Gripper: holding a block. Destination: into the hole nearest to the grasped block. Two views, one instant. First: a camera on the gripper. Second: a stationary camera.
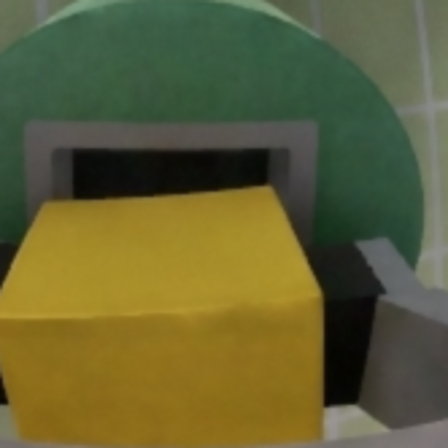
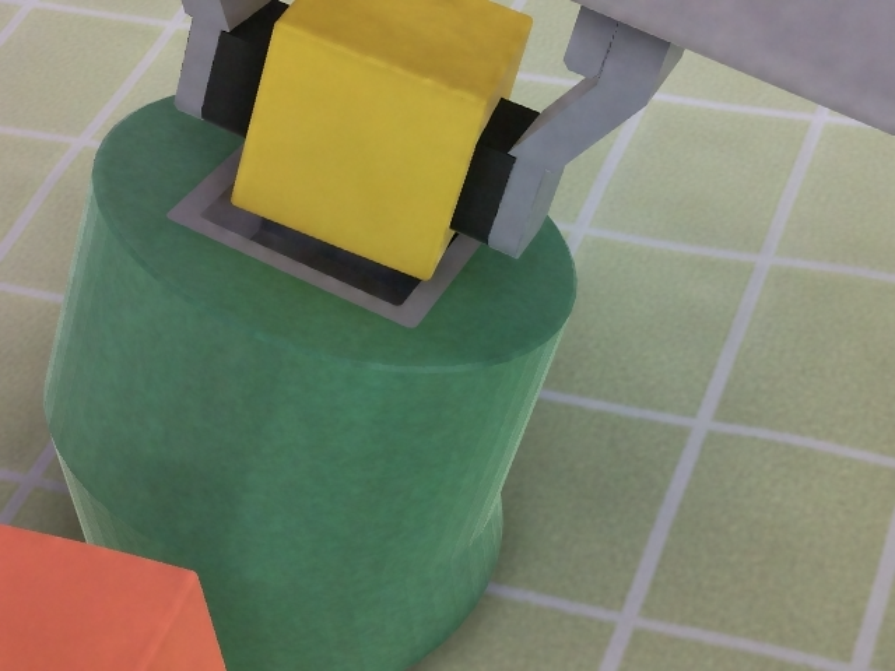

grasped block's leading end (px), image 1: (166, 292)
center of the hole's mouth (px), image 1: (169, 256)
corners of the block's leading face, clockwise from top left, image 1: (41, 199), (273, 182), (281, 365), (72, 378)
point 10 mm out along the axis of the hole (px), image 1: (169, 289)
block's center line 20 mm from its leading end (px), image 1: (165, 369)
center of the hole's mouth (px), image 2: (341, 214)
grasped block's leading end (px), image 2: (359, 196)
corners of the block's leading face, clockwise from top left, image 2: (295, 115), (480, 188), (428, 285), (227, 205)
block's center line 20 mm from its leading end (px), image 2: (391, 92)
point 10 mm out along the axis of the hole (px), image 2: (357, 162)
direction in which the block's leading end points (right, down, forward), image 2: [-0.28, 0.79, 0.55]
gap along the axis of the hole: 0.7 mm
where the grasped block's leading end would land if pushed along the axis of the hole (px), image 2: (358, 200)
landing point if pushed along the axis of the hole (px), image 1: (166, 290)
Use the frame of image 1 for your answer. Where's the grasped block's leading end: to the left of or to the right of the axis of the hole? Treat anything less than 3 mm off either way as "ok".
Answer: ok
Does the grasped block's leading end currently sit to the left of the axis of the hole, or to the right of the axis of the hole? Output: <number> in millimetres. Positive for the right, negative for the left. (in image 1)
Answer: -0.4
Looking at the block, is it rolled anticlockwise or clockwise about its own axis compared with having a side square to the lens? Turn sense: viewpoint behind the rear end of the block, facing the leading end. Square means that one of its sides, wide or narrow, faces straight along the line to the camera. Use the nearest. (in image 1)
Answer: anticlockwise
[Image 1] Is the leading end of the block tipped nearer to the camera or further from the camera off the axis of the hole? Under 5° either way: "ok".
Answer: ok
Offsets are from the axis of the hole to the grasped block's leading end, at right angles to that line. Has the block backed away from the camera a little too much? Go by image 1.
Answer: Yes
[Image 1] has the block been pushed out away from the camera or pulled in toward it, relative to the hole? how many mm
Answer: pushed out away from the camera, 6.4 mm
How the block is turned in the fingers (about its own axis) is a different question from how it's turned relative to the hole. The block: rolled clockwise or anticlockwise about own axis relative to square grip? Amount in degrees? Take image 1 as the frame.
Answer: 6° anticlockwise
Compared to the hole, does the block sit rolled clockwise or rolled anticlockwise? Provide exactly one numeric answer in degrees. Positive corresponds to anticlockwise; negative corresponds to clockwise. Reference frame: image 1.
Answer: 5
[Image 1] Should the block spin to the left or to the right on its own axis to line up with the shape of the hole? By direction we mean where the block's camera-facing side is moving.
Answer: right
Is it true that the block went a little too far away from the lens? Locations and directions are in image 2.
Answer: Yes
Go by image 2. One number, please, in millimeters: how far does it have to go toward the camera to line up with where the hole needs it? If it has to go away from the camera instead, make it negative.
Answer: +6.1 mm
